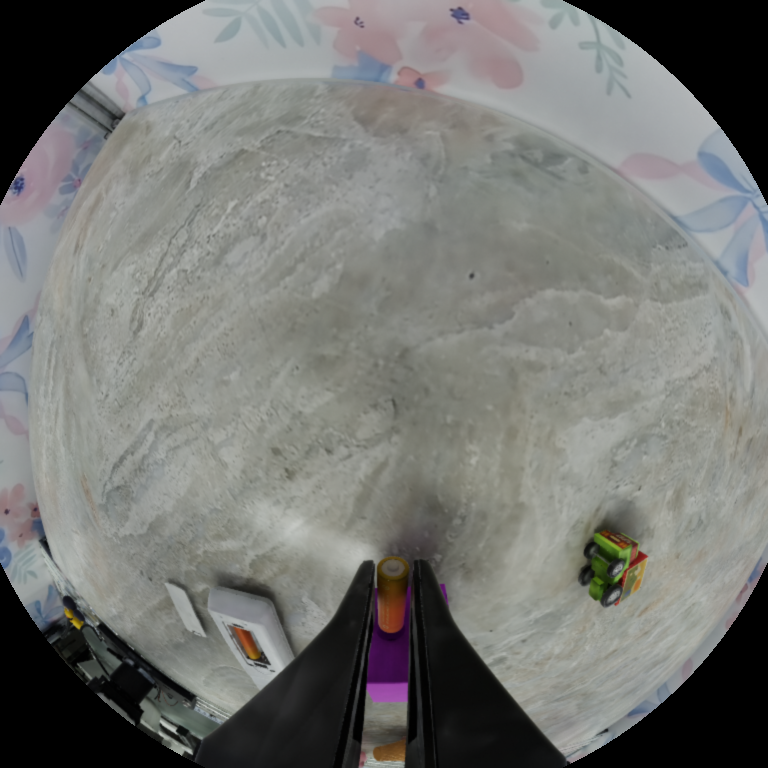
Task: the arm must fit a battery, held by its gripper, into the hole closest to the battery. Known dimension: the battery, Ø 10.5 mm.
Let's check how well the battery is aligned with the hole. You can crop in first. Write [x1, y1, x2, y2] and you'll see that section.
[340, 550, 440, 650]
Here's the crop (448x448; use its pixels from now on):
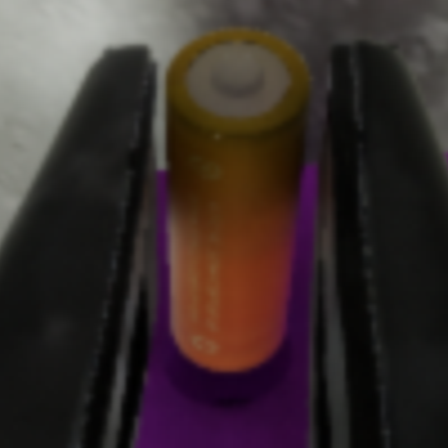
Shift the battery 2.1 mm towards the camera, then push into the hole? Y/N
No. That move goes the wrong way. Swing the battery's tail end 4° left, pivoting on its leading end. Shift the battery 2.1 mm away from the camera. Then push it straight in.
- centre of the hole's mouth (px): [226, 353]
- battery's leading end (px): [228, 329]
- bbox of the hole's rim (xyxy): [160, 301, 292, 406]
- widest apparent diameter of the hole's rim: 132 px
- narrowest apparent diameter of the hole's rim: 105 px
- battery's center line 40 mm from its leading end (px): [237, 101]
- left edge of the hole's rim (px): [160, 359]
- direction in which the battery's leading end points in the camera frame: [0.00, 0.96, 0.29]
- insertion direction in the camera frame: [0.07, 0.96, 0.27]
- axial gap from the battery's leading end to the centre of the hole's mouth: 9.8 mm
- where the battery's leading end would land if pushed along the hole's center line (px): [233, 369]
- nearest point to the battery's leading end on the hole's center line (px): [221, 312]
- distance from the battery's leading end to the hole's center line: 2.1 mm
